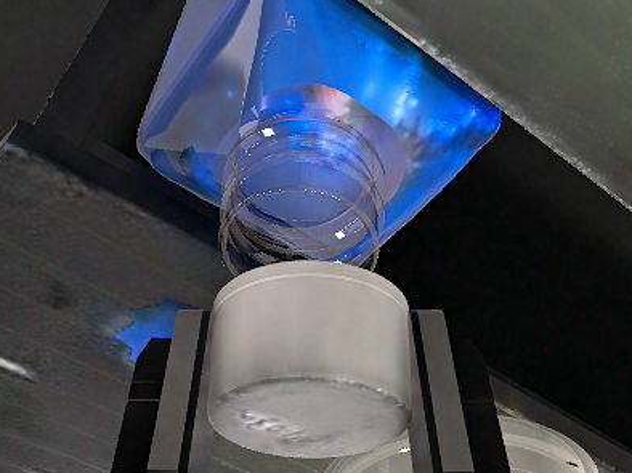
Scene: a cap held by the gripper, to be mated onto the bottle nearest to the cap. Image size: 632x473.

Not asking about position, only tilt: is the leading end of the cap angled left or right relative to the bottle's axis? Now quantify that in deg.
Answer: Left, 1 degree
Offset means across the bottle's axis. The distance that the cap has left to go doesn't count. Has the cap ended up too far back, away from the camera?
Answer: Yes
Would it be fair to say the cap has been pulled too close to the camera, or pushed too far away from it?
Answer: pushed
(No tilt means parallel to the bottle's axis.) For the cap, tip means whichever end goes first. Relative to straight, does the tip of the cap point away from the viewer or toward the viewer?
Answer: toward
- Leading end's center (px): [310, 314]
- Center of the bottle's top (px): [298, 251]
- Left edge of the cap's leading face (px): [212, 312]
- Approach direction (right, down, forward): [0.03, -0.60, 0.80]
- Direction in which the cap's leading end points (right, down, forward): [0.02, -0.78, 0.63]
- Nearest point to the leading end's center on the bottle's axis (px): [296, 280]
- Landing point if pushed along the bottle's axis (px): [311, 285]
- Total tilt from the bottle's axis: 14 degrees
